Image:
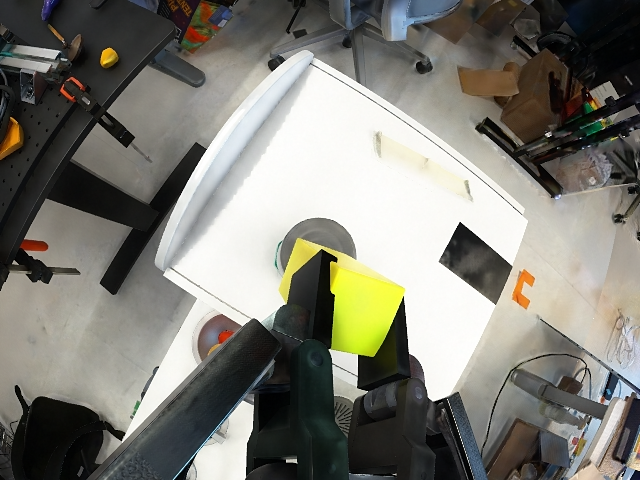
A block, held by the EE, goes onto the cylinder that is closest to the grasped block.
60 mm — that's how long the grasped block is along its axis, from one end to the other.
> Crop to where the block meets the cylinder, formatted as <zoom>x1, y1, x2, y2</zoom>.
<zoom>230, 170, 400, 340</zoom>
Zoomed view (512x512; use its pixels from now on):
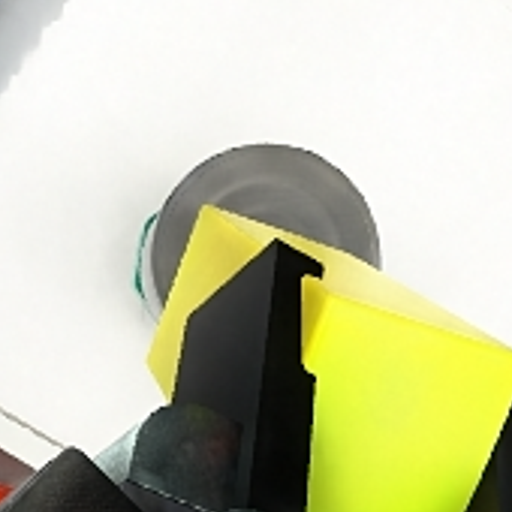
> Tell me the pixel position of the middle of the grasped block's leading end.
(249, 307)
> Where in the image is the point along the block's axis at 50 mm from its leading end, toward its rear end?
(359, 412)
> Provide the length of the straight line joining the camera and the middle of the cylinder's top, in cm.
18.0 cm
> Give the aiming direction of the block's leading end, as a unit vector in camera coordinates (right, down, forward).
[-0.30, -0.18, 0.94]
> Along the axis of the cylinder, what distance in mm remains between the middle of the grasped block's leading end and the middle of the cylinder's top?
Can't tell exactly from nearly end-on: about 6 to 25 mm. A side view would help.
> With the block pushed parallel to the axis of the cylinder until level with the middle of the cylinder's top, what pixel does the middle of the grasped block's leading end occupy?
(242, 307)
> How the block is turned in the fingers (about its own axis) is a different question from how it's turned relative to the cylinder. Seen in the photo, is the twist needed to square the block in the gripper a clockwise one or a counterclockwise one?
It's a clockwise twist.
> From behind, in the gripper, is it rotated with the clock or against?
against
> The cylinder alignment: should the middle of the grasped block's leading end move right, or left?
Right
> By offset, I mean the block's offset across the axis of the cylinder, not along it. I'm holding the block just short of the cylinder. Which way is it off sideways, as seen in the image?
Left.
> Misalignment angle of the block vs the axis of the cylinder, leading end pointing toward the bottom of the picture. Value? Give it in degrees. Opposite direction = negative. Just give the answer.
-15
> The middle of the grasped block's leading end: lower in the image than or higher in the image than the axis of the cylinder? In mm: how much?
Lower, 8 mm
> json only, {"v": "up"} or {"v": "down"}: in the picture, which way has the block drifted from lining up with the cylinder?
{"v": "down"}
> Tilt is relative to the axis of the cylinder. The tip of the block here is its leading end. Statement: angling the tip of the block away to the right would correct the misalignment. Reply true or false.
true
